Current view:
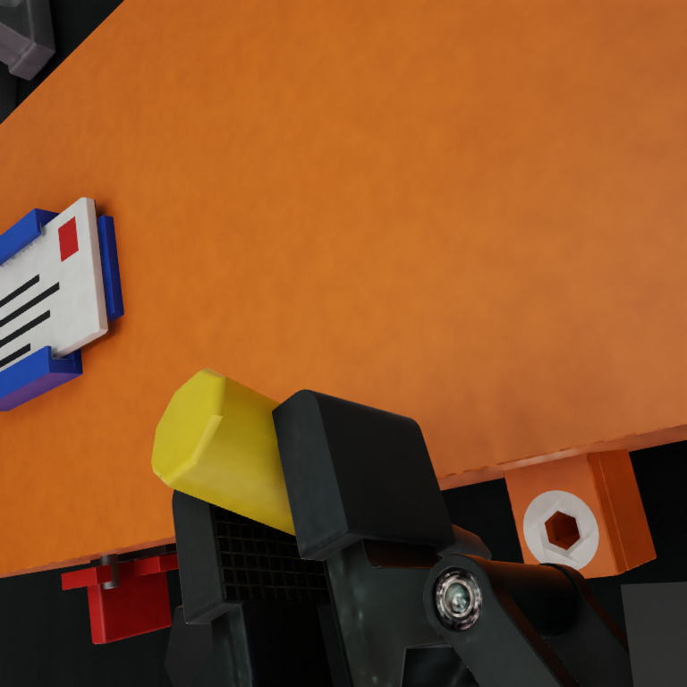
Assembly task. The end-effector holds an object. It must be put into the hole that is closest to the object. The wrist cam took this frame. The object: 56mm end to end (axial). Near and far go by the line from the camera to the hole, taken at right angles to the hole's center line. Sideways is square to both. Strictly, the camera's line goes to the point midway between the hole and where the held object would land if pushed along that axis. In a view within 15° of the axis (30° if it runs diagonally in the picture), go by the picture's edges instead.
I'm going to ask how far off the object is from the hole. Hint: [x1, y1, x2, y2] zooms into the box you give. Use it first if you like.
[410, 410, 630, 630]
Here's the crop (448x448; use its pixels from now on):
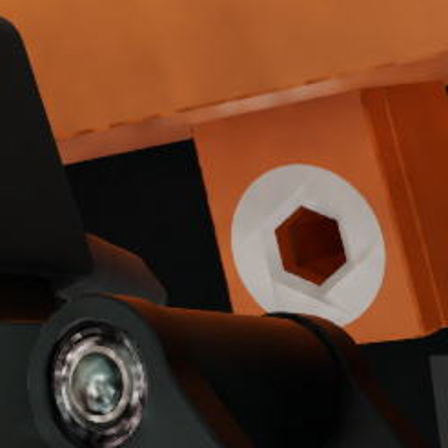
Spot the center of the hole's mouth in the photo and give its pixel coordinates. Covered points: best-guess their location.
(305, 247)
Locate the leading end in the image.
(156, 301)
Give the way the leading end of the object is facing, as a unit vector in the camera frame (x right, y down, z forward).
[0.73, 0.43, 0.52]
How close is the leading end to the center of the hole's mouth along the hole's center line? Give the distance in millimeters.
30.6 mm
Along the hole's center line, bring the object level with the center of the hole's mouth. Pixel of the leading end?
(324, 252)
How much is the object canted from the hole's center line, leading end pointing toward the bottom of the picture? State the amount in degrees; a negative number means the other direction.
25
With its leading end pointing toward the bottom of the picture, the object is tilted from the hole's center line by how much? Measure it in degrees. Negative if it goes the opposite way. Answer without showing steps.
25
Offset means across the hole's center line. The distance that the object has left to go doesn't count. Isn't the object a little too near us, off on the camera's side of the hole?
Yes
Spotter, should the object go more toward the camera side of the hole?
No
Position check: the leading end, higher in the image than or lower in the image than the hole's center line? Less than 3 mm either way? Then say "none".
none
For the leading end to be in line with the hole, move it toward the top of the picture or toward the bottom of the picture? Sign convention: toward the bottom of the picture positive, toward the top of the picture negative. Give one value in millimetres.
-0.9
